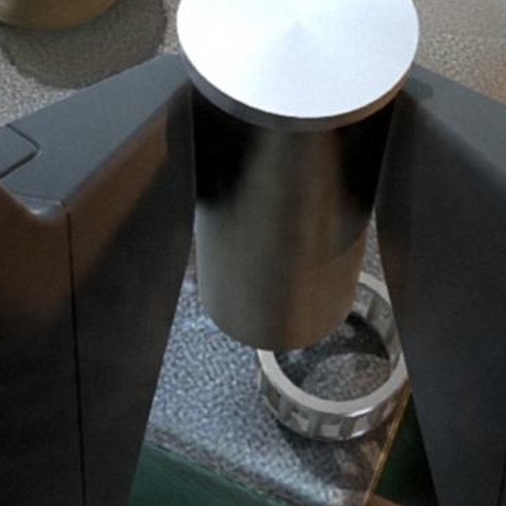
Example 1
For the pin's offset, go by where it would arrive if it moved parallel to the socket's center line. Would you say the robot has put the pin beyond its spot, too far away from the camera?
No

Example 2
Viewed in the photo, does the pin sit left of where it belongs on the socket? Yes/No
Yes

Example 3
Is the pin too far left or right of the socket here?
left

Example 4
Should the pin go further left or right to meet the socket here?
right

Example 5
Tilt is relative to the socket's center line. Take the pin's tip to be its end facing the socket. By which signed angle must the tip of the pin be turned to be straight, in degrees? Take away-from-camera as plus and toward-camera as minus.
+5°
